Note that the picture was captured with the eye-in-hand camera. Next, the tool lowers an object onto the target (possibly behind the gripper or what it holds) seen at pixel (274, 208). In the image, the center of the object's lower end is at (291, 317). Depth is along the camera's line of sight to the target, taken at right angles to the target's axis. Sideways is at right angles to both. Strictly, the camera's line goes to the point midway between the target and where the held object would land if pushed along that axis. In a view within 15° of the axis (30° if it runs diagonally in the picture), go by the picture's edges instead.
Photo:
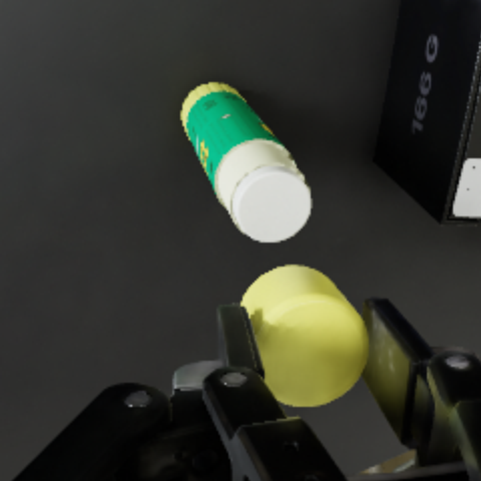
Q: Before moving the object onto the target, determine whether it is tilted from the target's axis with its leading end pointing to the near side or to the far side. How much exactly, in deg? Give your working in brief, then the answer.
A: If it were straight, the object would be seen about 37° from end-on
It's seen about 21° from end-on
Its tail end leans 37 - 21 = 16° to the near side, so its leading end points to the far side
So: far side, 16°

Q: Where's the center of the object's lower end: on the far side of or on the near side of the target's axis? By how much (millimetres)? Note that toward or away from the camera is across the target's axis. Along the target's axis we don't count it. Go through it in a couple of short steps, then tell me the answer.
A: Leading end at (291, 317), target at (274, 208)
Gap along the axis ≈ 32.2 mm
Pushed straight on, it lands at (264, 263)
Its miss has a component of 43.0 px to the far side
Scale that way ≈ 2.68 px/mm
Offset = 43.0 / 2.68 = 16.0 mm
So: far side, 16.0 mm

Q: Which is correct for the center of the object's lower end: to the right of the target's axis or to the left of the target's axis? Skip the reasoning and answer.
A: left
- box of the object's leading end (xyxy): [238, 265, 343, 366]
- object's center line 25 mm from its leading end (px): (308, 348)
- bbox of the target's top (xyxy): [236, 171, 312, 243]
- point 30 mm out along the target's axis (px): (302, 252)
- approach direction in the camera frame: [-0.14, -0.46, 0.87]
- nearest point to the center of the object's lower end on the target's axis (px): (304, 256)
